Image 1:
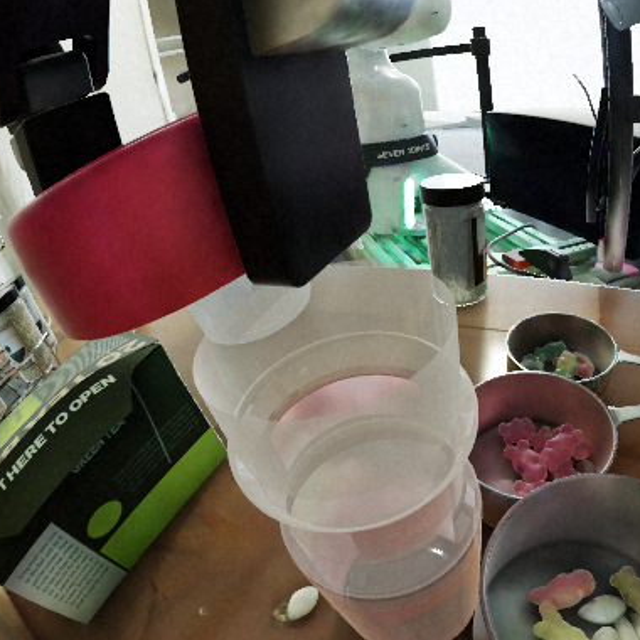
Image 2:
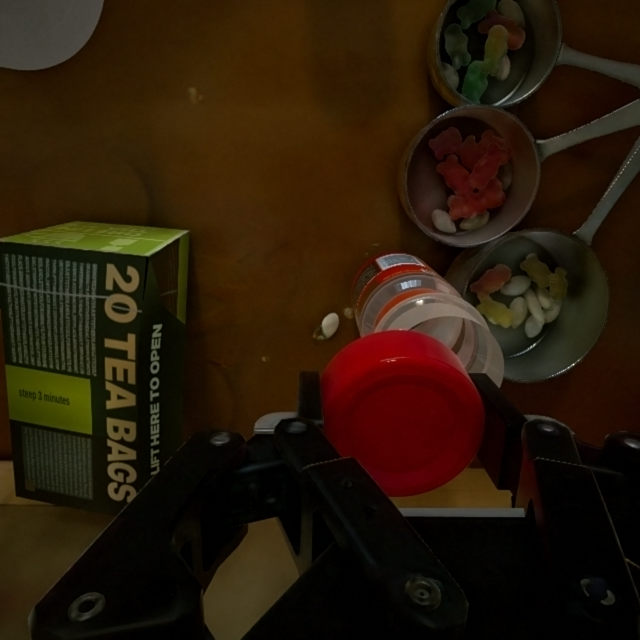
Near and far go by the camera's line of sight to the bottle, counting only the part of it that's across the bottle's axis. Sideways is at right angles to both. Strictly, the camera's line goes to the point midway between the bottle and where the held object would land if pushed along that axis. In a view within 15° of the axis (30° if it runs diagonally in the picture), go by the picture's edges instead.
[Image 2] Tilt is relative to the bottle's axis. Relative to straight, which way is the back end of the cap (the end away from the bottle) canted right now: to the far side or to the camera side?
Far side

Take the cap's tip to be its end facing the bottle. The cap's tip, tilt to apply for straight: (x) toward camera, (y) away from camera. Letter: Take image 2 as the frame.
y

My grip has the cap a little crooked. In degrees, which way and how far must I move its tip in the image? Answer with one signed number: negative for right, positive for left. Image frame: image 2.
2°

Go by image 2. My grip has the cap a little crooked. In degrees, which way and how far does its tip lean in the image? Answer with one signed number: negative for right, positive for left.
-2°

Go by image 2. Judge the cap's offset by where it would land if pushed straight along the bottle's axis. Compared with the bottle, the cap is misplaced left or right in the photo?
Left

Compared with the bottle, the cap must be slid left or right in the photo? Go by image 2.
Right
